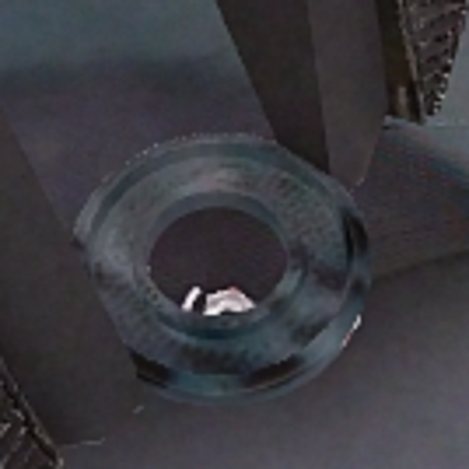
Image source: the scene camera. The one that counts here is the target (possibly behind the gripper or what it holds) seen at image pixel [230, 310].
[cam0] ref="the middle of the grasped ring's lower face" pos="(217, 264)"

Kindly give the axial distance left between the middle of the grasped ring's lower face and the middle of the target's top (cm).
2.0

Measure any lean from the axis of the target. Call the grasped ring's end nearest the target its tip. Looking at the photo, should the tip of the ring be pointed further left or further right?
It should be pointed further left.

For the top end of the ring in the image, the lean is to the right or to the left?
left

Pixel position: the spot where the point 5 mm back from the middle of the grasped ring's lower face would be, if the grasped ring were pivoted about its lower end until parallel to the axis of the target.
(217, 249)

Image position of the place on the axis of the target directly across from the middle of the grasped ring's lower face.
(233, 257)

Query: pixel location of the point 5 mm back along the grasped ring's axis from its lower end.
(215, 248)

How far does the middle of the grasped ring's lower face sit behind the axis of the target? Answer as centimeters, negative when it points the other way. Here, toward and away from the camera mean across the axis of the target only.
-0.2

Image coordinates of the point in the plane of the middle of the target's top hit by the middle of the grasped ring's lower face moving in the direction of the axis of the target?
(215, 318)
